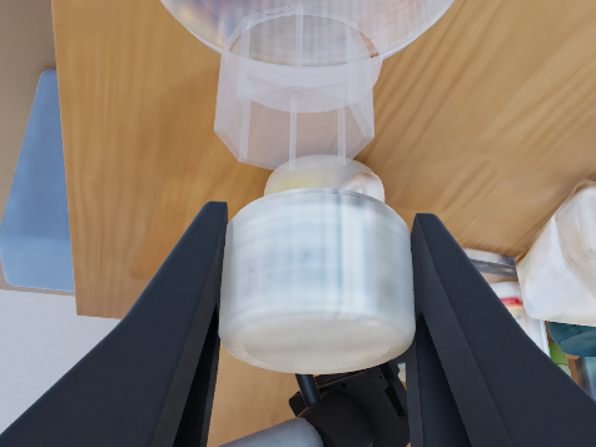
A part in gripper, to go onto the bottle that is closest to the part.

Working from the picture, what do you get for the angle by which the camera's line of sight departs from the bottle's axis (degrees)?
56°

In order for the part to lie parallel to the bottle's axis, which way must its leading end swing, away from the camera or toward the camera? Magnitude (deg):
toward, 1°

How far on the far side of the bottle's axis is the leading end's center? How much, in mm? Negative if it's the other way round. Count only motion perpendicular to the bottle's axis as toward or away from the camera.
14

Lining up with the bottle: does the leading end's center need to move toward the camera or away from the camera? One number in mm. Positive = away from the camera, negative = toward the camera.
-14

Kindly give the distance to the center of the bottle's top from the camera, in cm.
11.5 cm

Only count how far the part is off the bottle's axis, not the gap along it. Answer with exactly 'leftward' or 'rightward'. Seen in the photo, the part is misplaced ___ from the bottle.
rightward

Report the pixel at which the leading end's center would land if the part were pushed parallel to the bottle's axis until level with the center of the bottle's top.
[317, 180]

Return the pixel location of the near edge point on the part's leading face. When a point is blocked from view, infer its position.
[318, 184]

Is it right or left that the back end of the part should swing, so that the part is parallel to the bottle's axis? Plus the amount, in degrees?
left, 1°

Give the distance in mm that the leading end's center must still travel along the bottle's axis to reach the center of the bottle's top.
9 mm

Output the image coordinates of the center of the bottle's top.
[294, 134]

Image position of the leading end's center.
[316, 228]
